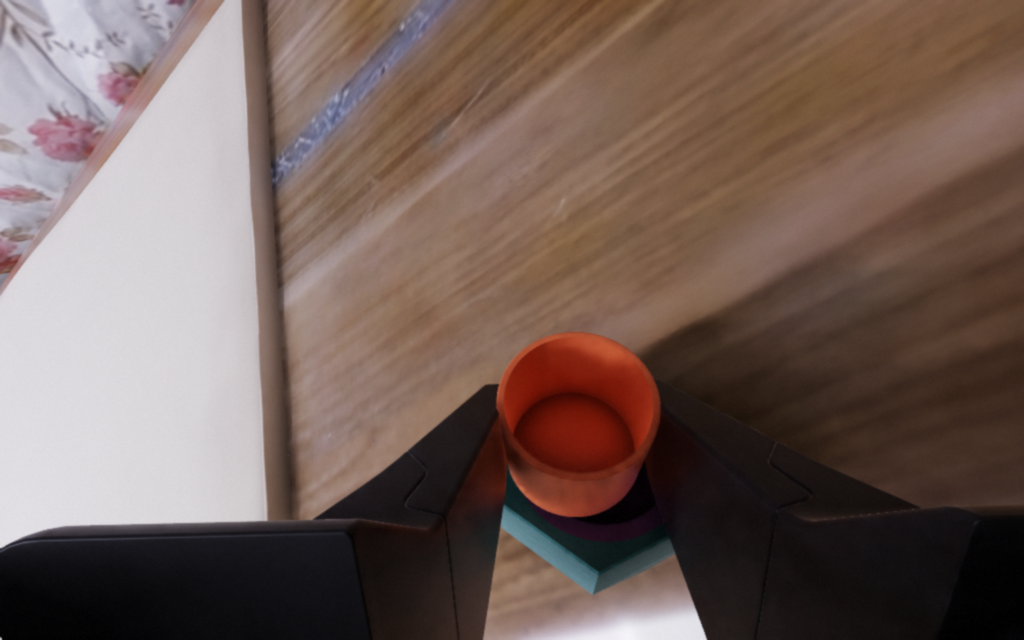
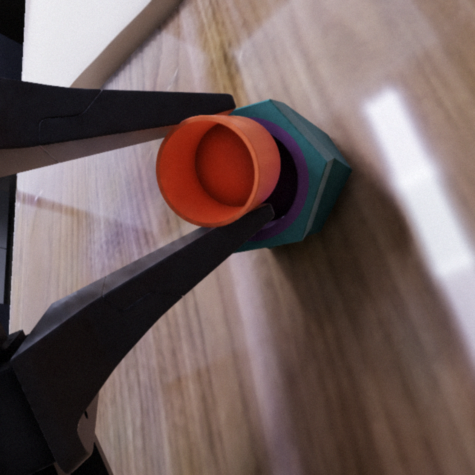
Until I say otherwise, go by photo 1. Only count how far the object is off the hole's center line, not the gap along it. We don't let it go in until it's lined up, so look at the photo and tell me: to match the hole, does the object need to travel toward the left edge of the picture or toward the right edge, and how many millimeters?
Toward the right edge, 6 mm
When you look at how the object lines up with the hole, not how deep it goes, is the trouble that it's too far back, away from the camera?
No
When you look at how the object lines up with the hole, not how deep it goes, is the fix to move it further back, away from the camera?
Yes
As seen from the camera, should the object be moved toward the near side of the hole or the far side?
far
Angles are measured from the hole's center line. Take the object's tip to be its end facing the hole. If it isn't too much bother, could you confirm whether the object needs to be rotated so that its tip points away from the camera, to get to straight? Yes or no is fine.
No
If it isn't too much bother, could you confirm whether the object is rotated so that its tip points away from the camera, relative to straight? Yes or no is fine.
Yes
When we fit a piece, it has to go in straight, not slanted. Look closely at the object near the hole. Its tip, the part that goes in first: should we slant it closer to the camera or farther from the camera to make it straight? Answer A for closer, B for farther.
A
